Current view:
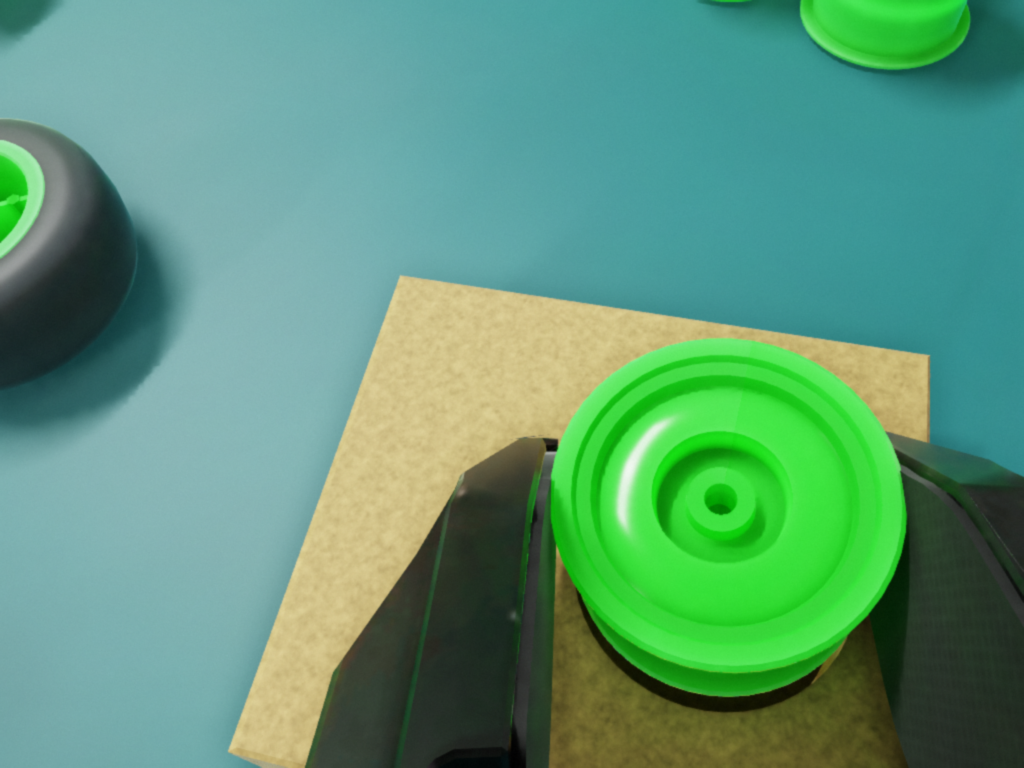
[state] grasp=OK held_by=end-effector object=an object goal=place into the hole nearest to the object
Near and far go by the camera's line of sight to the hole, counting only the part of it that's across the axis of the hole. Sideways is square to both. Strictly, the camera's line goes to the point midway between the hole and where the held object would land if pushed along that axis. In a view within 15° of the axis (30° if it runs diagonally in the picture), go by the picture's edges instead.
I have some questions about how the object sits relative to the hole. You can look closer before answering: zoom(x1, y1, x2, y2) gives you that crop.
zoom(504, 248, 1024, 768)
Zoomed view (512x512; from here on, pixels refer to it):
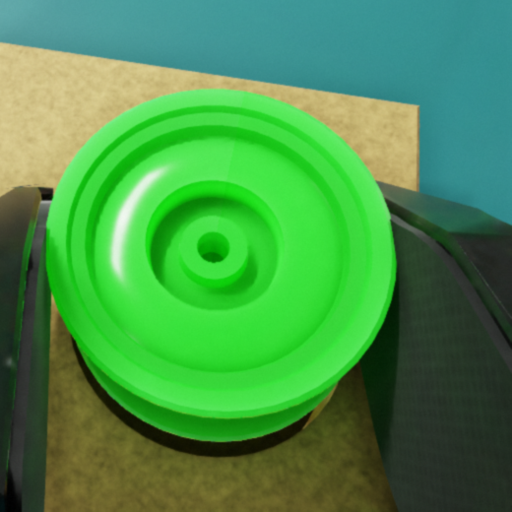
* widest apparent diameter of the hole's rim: 286 px
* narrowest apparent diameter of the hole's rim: 258 px
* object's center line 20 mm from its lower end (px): [213, 240]
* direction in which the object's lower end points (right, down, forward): [0.18, 0.42, 0.89]
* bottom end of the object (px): [209, 292]
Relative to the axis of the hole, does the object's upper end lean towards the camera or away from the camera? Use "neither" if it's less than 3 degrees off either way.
towards
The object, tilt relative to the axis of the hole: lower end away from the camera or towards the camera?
away
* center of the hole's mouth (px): [205, 314]
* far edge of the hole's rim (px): [247, 200]
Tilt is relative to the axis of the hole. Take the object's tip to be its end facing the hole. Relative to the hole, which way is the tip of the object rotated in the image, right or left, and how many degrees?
Right, 4 degrees
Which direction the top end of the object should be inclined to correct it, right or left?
It should be inclined to the right.
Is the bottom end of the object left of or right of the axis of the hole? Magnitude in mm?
left, 0.5 mm
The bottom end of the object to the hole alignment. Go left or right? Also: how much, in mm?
right, 0.5 mm
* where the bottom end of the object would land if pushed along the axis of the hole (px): [201, 313]
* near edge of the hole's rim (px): [157, 443]
